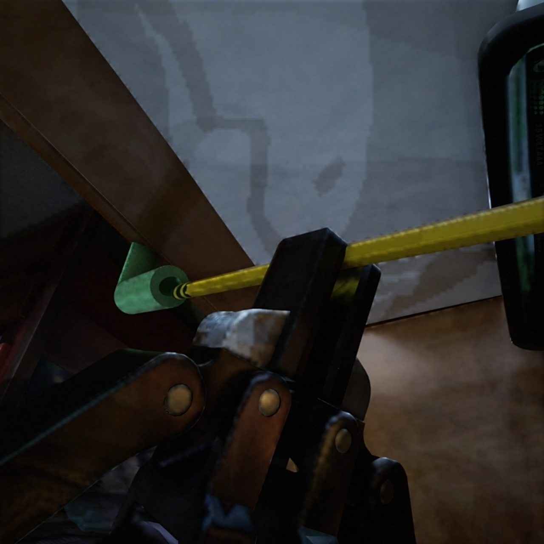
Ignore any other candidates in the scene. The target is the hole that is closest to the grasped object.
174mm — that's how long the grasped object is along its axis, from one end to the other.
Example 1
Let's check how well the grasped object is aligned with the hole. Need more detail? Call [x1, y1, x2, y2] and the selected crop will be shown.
[110, 250, 210, 350]
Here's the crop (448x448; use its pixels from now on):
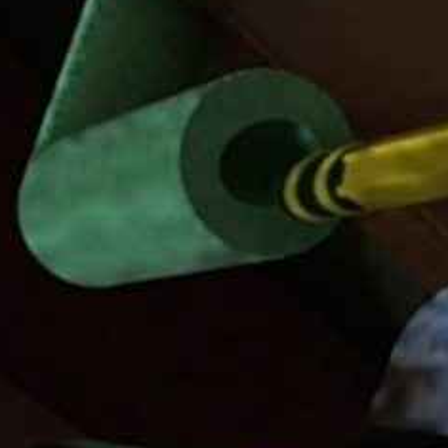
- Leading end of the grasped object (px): (311, 191)
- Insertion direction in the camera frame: [-0.57, 0.13, 0.81]
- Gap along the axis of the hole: 8 mm
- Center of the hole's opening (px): (270, 162)
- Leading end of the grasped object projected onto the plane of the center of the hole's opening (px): (280, 198)

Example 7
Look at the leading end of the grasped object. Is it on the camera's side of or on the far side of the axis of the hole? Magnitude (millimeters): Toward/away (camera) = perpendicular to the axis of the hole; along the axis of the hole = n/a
0 mm
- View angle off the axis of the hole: 23°
